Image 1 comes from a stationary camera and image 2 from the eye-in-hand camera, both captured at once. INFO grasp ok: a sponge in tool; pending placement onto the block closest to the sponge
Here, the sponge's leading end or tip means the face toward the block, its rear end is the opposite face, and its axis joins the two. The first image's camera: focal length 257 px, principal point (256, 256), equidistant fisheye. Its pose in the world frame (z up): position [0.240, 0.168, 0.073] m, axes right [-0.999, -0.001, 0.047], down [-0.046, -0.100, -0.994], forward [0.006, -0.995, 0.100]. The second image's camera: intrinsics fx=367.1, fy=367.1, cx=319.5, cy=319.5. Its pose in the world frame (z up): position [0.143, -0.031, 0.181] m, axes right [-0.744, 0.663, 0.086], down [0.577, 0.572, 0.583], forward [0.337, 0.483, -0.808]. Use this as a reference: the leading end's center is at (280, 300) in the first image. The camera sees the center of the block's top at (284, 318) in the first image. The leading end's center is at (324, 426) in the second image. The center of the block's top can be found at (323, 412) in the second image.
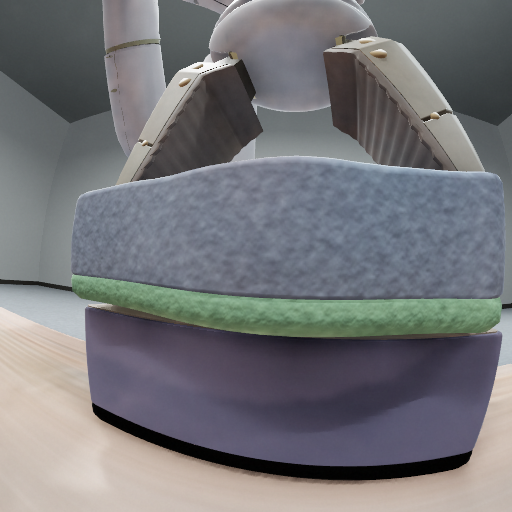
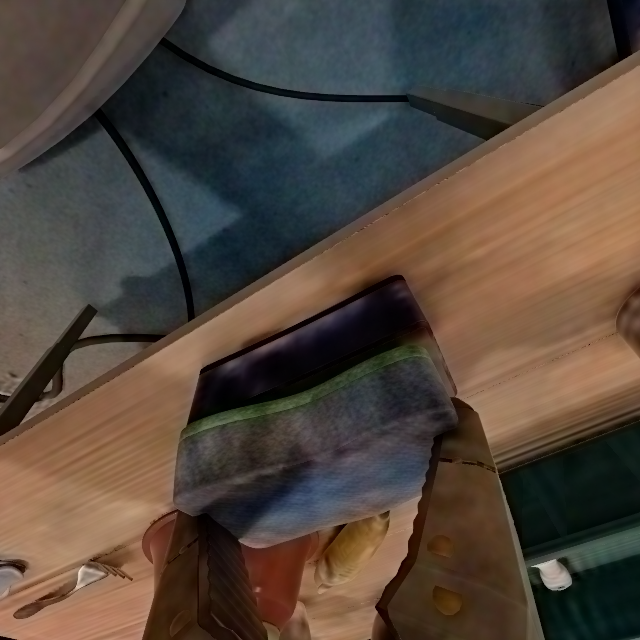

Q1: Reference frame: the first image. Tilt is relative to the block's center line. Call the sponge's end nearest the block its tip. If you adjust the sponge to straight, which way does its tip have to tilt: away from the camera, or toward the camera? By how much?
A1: Toward the camera, 6 degrees
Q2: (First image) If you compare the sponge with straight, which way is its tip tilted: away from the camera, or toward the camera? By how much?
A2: Away from the camera, 6 degrees
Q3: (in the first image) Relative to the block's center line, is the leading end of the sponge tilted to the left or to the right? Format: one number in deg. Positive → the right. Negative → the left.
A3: 0
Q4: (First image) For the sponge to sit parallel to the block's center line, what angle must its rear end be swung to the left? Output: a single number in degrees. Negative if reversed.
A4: 0
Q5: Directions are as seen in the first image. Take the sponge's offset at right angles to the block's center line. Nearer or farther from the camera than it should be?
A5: nearer
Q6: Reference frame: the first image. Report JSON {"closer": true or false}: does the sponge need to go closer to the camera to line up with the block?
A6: {"closer": false}
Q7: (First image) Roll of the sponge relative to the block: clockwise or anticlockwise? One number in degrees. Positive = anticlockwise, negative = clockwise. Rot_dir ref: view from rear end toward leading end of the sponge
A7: -6
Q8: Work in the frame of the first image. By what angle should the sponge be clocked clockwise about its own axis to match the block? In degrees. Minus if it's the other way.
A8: -6
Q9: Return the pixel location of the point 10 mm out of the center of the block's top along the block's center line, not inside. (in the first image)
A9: (285, 288)
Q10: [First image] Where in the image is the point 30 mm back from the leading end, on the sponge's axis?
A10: (282, 206)
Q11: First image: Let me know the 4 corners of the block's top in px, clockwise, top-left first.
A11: (79, 304), (168, 299), (431, 312), (511, 331)
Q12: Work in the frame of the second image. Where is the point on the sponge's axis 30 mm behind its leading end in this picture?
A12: (335, 487)
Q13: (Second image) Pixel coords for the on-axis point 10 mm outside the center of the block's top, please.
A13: (325, 429)
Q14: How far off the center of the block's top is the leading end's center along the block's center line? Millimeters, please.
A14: 6.2 mm
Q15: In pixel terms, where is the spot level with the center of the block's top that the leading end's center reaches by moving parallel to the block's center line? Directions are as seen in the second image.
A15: (323, 416)
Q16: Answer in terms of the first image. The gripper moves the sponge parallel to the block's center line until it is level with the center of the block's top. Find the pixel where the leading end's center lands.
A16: (279, 319)
